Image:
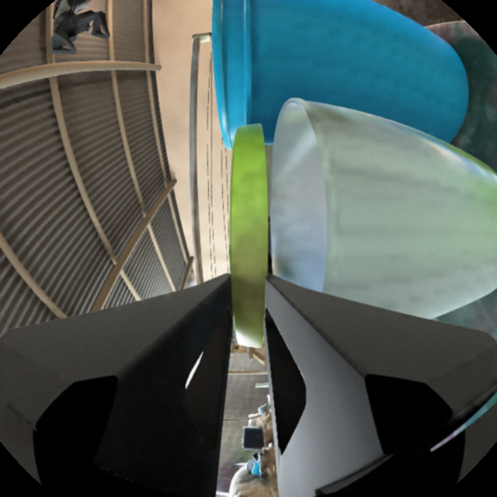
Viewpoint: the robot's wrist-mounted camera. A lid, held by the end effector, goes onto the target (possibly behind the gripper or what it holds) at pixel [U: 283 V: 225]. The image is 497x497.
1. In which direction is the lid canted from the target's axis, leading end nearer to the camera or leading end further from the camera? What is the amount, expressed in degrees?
1 deg nearer

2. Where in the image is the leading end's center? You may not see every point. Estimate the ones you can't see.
[258, 235]

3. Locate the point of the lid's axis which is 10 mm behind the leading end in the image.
[243, 235]

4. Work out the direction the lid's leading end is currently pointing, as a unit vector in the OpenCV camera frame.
[1.00, 0.00, 0.00]

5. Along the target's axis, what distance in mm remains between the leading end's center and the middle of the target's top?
13.1 mm

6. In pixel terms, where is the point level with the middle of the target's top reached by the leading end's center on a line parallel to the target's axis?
[278, 235]
